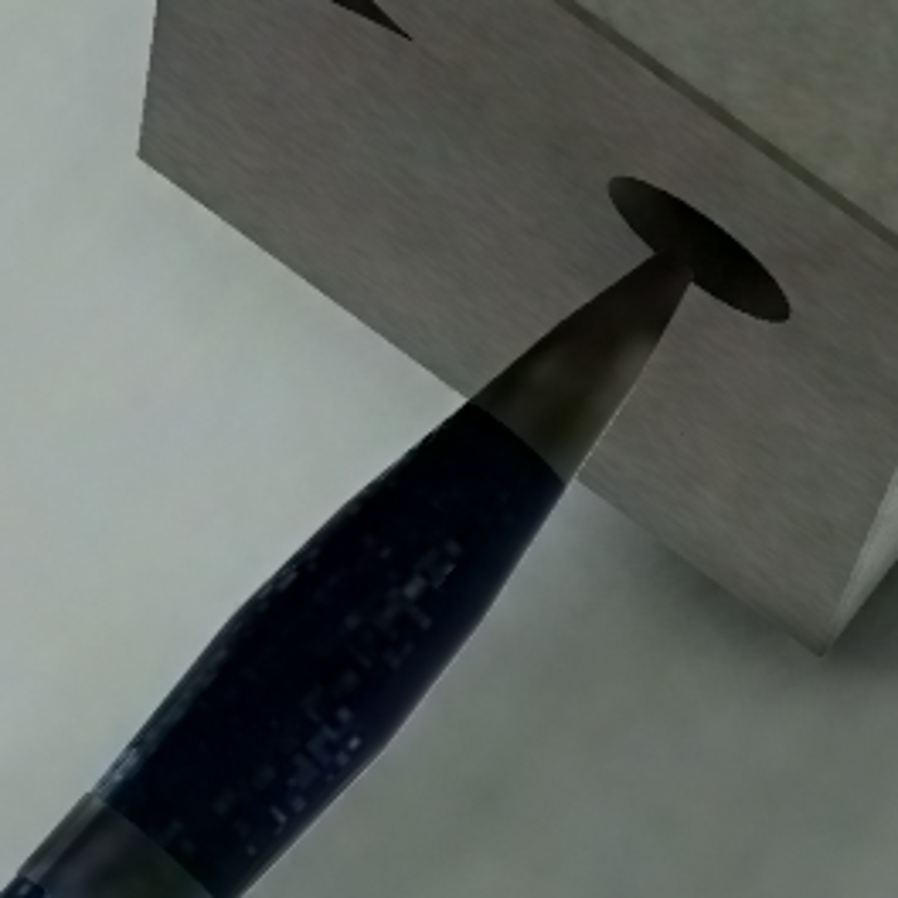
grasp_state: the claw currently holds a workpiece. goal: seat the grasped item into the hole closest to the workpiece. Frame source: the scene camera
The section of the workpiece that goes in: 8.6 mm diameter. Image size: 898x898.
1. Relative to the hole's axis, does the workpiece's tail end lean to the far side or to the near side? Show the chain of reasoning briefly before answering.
If it were straight, the workpiece would be seen about 74° from end-on
It's seen about 80° from end-on
Its tail end leans 80 - 74 = 6° to the far side, so its leading end points to the near side
Final answer: Far side

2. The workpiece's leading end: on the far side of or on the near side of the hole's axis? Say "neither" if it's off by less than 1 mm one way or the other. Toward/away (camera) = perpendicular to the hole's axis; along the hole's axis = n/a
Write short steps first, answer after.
Leading end at [678, 261], hole at [698, 249]
Gap along the axis ≈ 0.2 mm
Pushed straight in, it lands at [680, 259]
Its miss has a component of 19.2 px to the far side
Scale that way ≈ 4.76 px/mm
Offset = 19.2 / 4.76 = 4.0 mm
Final answer: Far side

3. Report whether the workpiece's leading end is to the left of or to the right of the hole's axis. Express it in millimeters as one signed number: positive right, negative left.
-0.5

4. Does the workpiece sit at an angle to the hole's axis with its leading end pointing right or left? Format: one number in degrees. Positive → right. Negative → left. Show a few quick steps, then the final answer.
Leading end at [678, 261]
30 mm back along its center line: [333, 654]
If it were straight, that would be at [364, 668]
The difference has a component of 33.0 px left
At about 17.73 px/mm, that's 33.0 / 17.73 = 1.9 mm
Its tail end leans asin(1.9 / 30) = 4° that way, so its leading end points right
Final answer: 4
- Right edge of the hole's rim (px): [789, 319]
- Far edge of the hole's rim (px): [680, 273]
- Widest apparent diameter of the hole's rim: 226 px
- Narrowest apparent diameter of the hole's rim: 61 px
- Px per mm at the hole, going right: 17.7
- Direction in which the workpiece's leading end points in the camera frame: [0.66, -0.74, 0.12]
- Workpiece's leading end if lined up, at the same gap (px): [697, 251]
